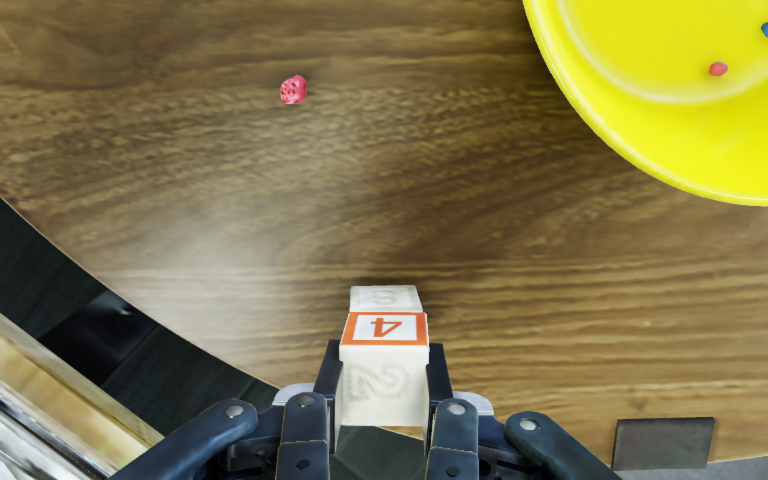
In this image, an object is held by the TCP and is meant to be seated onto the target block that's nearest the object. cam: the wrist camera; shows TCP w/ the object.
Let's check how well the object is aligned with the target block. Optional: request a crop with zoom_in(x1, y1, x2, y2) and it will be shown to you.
zoom_in(310, 290, 440, 420)
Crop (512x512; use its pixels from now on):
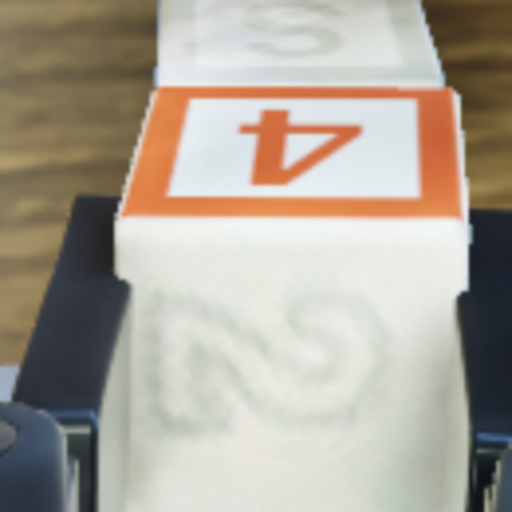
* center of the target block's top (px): (301, 218)
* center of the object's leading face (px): (303, 226)
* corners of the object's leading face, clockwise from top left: (152, 78), (458, 84), (450, 370), (155, 363)
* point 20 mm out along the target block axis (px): (313, 314)
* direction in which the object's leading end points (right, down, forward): [0.04, -0.24, 0.97]
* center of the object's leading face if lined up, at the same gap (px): (302, 229)
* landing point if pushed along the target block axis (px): (302, 216)
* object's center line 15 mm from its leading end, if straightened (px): (313, 297)
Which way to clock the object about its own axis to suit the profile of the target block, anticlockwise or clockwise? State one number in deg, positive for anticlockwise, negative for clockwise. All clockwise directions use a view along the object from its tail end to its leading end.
0.4
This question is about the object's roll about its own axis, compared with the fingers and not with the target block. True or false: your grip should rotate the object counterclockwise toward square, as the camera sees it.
False
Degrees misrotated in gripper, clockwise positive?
-1.7°
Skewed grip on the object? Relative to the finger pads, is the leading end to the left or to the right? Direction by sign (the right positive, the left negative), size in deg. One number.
0.3
